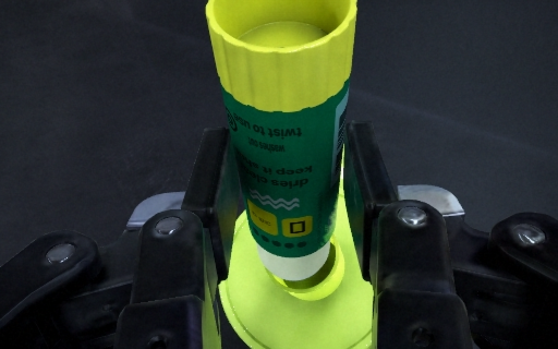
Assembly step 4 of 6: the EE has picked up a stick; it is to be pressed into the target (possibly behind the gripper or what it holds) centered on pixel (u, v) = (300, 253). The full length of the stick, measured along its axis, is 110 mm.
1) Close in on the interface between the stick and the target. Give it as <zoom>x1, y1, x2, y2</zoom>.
<zoom>110, 39, 420, 349</zoom>
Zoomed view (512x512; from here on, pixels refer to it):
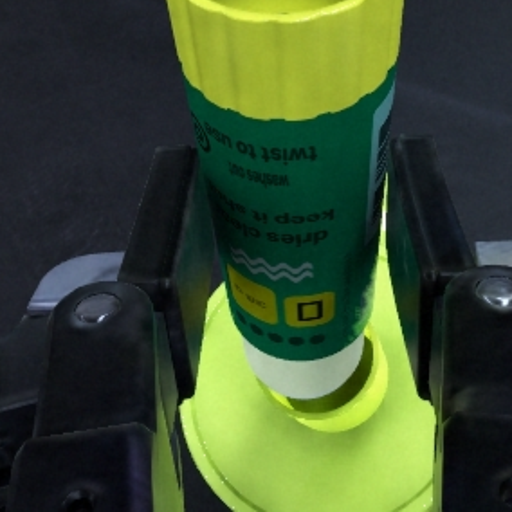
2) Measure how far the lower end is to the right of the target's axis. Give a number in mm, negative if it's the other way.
-1.5
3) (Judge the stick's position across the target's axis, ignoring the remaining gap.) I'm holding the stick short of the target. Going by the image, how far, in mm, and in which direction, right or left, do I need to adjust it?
1.5 mm, right
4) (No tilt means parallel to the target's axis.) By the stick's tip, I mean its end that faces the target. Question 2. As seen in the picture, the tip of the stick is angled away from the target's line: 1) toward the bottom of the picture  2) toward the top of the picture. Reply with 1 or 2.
1
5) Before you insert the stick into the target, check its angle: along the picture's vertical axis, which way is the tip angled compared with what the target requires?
Down
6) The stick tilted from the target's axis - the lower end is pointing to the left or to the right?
Left
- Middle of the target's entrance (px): [315, 354]
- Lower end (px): [303, 350]
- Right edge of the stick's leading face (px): [357, 351]
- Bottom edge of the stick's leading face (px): [304, 400]
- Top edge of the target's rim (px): [314, 297]
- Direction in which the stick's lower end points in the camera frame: [0.05, 0.58, 0.81]
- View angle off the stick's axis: 26 deg
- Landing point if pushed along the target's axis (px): [308, 355]
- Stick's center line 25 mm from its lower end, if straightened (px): [281, 325]
